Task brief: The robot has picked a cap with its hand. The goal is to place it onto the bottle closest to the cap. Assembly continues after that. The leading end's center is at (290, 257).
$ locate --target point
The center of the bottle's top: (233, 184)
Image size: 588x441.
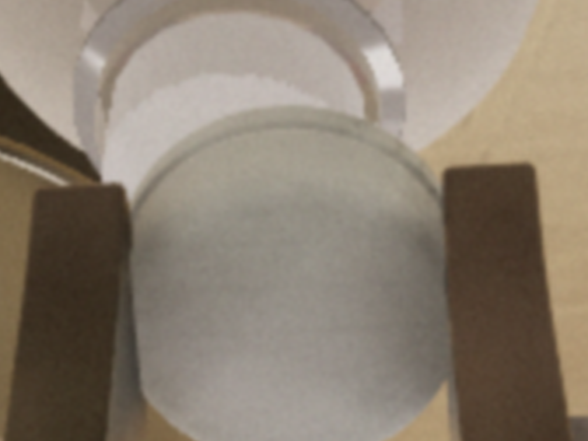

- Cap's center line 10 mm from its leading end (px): (289, 321)
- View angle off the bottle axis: 38°
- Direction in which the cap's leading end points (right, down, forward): [0.02, -0.54, 0.84]
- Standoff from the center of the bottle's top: 5.8 mm
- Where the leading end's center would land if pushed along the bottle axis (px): (291, 213)
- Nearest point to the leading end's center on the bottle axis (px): (231, 228)
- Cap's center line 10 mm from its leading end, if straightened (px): (287, 338)

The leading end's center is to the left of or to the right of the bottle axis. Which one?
Right

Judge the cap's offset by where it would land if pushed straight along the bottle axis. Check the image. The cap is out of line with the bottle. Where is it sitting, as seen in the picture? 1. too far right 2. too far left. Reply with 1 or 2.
1

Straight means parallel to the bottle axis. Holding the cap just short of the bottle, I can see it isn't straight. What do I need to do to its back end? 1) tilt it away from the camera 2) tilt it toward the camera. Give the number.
1

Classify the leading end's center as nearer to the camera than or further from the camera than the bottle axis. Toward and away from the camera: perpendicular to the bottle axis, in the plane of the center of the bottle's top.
Further

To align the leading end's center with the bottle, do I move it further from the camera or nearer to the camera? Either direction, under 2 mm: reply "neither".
Nearer
